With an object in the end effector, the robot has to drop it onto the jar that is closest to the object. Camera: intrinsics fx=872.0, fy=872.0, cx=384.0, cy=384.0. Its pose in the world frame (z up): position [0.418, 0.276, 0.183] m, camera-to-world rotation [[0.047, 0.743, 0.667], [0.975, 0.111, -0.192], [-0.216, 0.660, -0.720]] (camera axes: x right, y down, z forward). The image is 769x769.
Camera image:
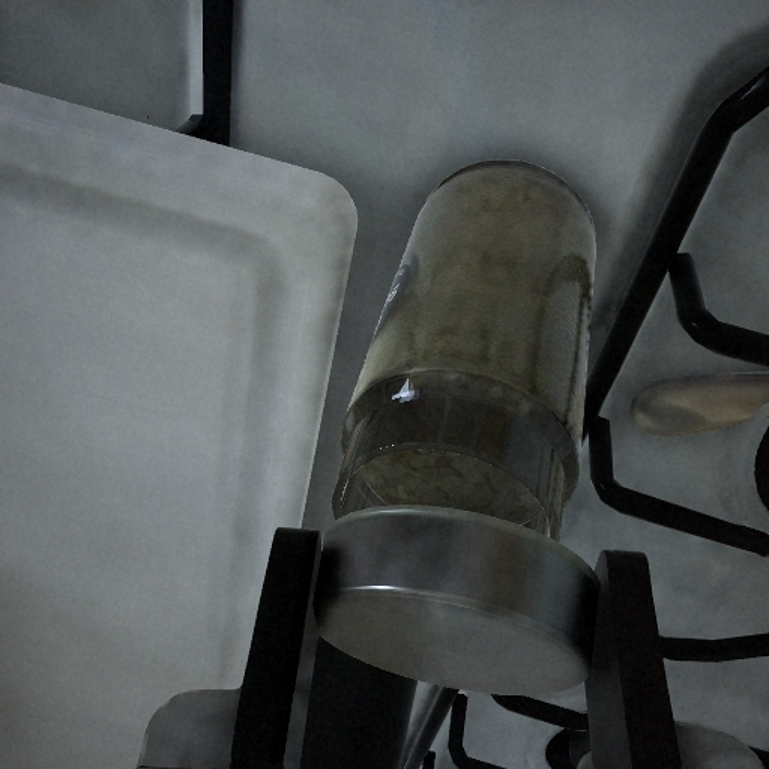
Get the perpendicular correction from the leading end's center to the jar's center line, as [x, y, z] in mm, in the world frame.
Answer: [-3.3, -3.7, 0.0]
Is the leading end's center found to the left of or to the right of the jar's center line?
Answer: right
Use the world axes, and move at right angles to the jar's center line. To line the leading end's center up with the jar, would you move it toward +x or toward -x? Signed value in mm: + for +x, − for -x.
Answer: -3.3
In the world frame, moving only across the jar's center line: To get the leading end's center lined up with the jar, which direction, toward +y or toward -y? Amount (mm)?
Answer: 3.7 mm -y
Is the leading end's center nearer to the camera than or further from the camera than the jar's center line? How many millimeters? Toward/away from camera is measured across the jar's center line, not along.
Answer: 2.8 mm further
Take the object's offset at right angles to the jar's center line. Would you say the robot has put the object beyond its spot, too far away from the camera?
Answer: Yes
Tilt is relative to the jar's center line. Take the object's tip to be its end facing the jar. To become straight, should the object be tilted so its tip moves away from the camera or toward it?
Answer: It should be tilted so its tip moves away from the camera.
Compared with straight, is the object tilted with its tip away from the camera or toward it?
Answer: It's tilted with its tip toward the camera.
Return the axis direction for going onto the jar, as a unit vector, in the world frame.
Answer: [0.00, 0.00, -1.00]
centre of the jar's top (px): x=442, y=525
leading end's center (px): x=459, y=568
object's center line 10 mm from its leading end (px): x=448, y=627
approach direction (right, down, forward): [0.22, -0.66, 0.72]
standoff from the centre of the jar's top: 5.6 mm
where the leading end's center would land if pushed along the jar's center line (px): x=464, y=540
